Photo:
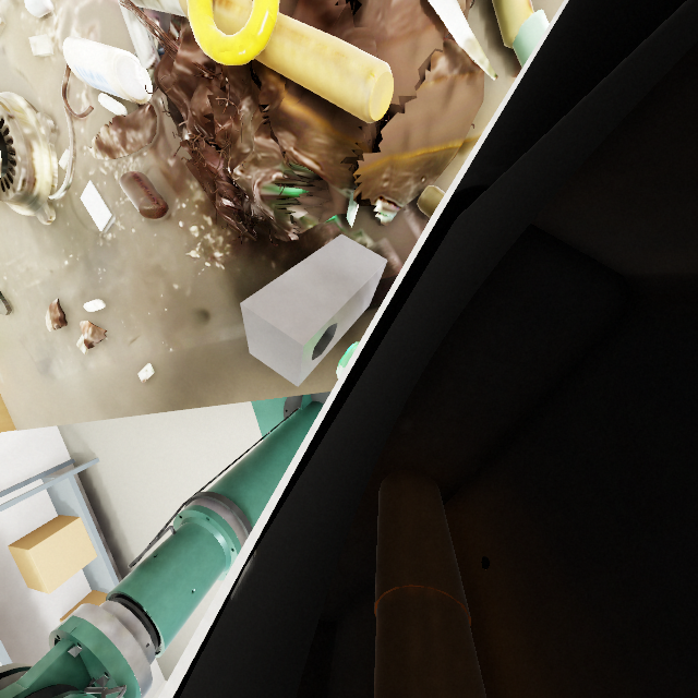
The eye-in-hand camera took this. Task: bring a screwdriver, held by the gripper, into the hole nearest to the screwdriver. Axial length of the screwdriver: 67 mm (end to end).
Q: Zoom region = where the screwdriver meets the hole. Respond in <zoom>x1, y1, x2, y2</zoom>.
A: <zoom>270, 290, 380, 400</zoom>
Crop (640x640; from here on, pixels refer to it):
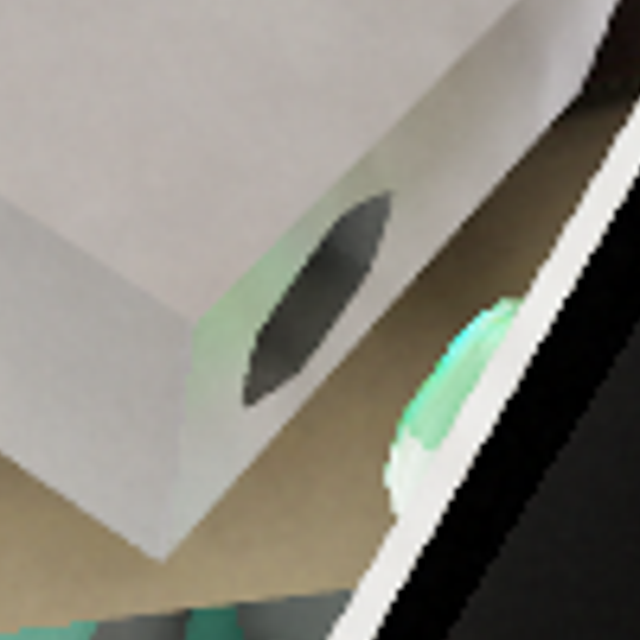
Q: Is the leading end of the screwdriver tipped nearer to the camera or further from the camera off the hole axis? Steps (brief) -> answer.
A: If it were straight, the screwdriver would be seen about 82° from end-on
It's seen about 78° from end-on
Its tail end leans 82 - 78 = 4° nearer to the camera, so its leading end points further from the camera
Answer: further
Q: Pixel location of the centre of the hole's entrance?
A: [318, 299]
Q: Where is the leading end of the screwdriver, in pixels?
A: [441, 382]
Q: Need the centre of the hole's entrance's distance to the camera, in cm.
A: 13.9 cm
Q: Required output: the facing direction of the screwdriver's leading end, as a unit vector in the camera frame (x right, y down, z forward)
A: [-0.81, -0.54, 0.22]
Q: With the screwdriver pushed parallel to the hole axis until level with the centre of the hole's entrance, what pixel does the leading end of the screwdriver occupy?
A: [318, 303]
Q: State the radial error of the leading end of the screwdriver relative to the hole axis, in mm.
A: 0.8 mm
